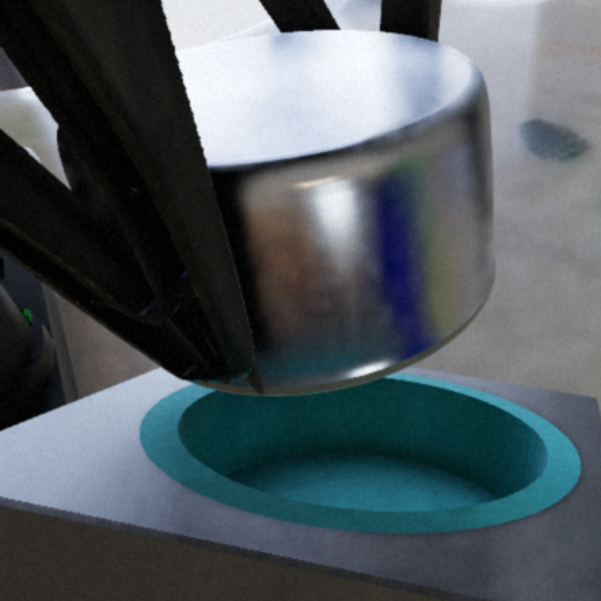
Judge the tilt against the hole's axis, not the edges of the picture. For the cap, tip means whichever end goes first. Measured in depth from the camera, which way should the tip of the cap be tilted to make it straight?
Toward the camera

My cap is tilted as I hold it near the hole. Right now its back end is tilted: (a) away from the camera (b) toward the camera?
b

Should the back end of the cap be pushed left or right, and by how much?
Right, 12°

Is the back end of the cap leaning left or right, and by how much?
Left, 12°

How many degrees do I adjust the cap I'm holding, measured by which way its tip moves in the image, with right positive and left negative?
-12°

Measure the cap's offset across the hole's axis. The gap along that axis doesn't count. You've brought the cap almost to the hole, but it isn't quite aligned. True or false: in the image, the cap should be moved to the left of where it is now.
False

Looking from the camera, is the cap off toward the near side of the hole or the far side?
Far side
